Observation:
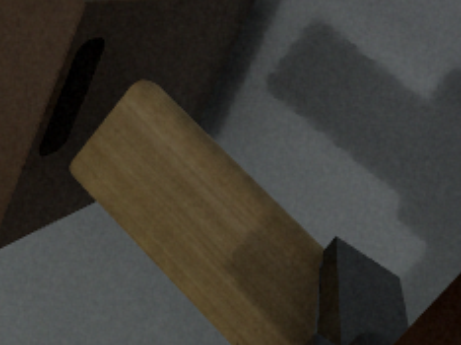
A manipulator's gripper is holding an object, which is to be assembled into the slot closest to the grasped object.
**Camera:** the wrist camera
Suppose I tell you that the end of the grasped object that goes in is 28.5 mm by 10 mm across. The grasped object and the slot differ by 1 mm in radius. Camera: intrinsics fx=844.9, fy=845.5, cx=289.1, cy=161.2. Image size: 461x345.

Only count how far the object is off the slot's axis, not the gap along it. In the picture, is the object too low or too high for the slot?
It's too low in the picture.

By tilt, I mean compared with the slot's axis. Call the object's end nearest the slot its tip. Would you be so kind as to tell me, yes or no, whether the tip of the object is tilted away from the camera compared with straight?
Yes

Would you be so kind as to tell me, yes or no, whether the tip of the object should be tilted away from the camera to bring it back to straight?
No

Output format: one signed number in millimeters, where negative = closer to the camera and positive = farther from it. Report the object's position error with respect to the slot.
3

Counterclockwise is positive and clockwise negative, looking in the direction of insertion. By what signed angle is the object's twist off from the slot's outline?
-10°

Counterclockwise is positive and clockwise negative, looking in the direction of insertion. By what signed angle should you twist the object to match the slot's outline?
+10°

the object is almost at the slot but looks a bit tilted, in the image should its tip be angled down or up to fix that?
its tip should be angled down.

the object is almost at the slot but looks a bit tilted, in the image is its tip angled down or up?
its tip is angled up.

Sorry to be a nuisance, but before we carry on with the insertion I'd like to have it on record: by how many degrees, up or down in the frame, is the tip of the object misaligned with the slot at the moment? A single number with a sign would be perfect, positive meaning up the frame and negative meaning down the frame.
+13°
